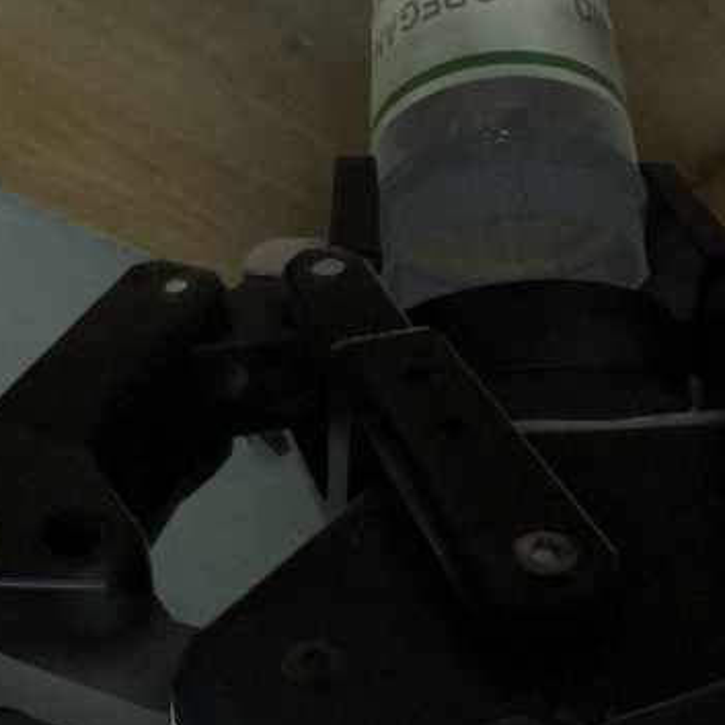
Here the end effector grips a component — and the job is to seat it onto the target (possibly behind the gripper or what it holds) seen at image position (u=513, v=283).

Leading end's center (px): (521, 356)
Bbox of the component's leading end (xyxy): [359, 277, 680, 415]
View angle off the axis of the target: 61°
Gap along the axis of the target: 11.7 mm
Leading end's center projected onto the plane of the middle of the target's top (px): (515, 292)
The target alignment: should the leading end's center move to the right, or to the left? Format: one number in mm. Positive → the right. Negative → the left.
-0.2
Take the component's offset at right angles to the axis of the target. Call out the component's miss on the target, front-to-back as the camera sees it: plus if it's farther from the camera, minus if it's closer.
+3.0 mm
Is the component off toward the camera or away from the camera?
away from the camera
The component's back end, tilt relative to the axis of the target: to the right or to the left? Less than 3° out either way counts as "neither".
neither
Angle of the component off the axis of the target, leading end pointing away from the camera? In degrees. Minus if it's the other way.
0
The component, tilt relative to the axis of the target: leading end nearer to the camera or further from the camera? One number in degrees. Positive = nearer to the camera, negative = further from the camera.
0
